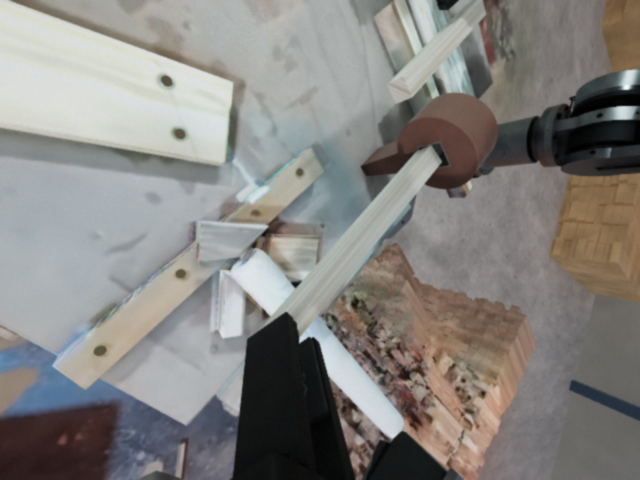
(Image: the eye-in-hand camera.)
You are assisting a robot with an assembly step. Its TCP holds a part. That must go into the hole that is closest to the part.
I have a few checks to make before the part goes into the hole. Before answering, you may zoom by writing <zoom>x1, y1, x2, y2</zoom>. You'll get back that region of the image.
<zoom>380, 100, 480, 200</zoom>
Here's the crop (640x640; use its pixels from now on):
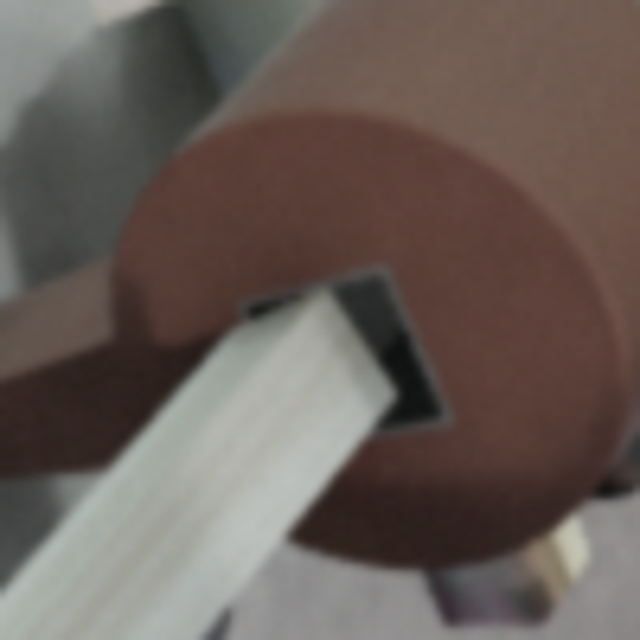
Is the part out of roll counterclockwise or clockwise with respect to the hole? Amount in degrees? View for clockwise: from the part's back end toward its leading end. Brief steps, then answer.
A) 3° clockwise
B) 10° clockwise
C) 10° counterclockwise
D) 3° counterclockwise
Across its leading end, its midline runs from (277, 308) to (349, 413)
Matched to the hole, that would run from (287, 304) to (340, 416)
So it's rolled about 10° counterclockwise
Answer: C
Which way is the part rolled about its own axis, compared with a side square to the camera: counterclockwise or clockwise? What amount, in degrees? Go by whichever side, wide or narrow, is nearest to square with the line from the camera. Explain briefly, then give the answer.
Across its leading end, its midline runs from (277, 308) to (349, 413)
Square to the camera, that would run from (261, 321) to (367, 402)
So it's rolled about 23° clockwise
Answer: 23° clockwise
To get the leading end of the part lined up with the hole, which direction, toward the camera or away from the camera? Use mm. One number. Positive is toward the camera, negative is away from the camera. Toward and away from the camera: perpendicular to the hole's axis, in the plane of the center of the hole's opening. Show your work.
Leading end at (314, 361), hole at (343, 362)
Gap along the axis ≈ 0.2 mm
Pushed straight in, it lands at (315, 360)
Its miss has a component of 15.2 px away from the camera
Scale that way ≈ 5.98 px/mm
Offset = 15.2 / 5.98 = 2.5 mm
Answer: 2.5
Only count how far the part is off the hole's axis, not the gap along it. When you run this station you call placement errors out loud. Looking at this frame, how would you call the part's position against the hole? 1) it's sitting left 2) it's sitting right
1
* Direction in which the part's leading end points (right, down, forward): [0.64, -0.70, 0.33]
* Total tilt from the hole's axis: 0°
